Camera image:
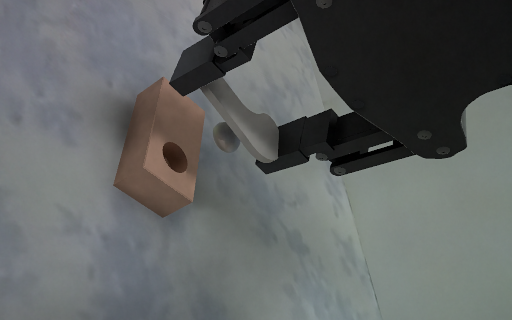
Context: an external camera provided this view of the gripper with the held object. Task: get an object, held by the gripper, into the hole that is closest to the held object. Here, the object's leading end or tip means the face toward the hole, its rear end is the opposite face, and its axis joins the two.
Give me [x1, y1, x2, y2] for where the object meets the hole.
[110, 130, 260, 280]
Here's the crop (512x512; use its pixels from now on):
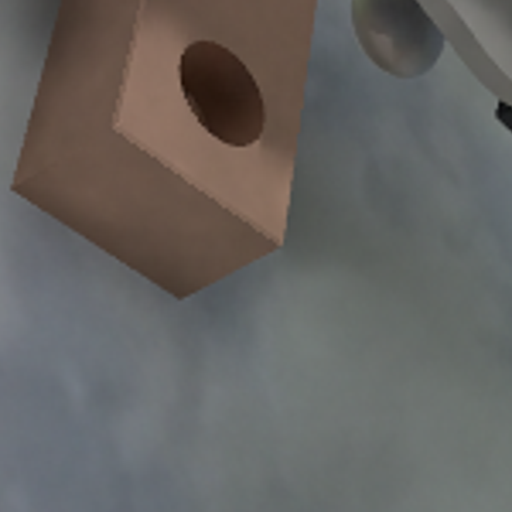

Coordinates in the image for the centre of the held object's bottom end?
[372, 39]

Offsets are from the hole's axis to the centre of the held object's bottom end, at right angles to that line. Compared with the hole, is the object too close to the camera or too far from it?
Too close

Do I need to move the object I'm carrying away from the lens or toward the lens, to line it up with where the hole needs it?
I need to move it away from the lens.

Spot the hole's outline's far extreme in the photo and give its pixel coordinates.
[252, 76]

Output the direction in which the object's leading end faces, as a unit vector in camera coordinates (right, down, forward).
[-0.77, 0.41, 0.48]

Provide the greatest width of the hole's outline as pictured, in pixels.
118 px

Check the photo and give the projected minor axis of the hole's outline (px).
70 px

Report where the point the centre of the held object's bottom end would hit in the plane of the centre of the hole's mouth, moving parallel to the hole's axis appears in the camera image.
[231, 122]

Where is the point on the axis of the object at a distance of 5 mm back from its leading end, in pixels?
[406, 20]

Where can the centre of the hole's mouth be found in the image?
[222, 93]

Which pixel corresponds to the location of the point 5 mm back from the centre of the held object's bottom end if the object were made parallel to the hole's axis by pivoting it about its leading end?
[405, 20]
